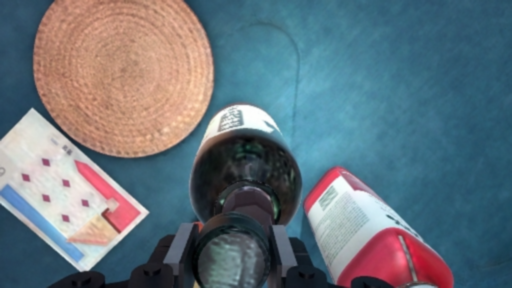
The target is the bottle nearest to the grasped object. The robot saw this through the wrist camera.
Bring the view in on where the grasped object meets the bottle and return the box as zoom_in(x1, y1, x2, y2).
zoom_in(150, 148, 290, 288)
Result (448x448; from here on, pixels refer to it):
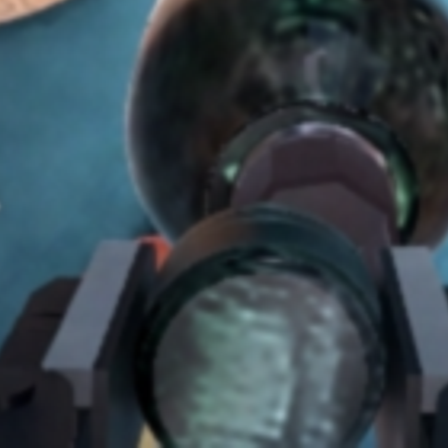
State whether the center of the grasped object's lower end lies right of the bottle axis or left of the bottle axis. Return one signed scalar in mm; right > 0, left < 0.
-7.3
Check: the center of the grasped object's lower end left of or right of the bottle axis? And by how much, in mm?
7.3 mm left
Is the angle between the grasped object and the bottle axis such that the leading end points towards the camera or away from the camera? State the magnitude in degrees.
7° away
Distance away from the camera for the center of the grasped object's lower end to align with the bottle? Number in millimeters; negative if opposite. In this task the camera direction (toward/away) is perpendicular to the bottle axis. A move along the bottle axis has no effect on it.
-3.8
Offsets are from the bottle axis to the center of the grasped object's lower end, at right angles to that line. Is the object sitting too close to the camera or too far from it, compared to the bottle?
Too far
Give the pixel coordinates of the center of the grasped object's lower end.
[263, 312]
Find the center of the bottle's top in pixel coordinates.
[317, 254]
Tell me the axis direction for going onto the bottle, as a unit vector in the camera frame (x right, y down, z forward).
[-0.05, -0.22, 0.97]
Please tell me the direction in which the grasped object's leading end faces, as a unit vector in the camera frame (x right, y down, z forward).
[-0.05, -0.10, 0.99]
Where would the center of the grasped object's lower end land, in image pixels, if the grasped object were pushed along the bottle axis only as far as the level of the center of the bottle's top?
[263, 282]
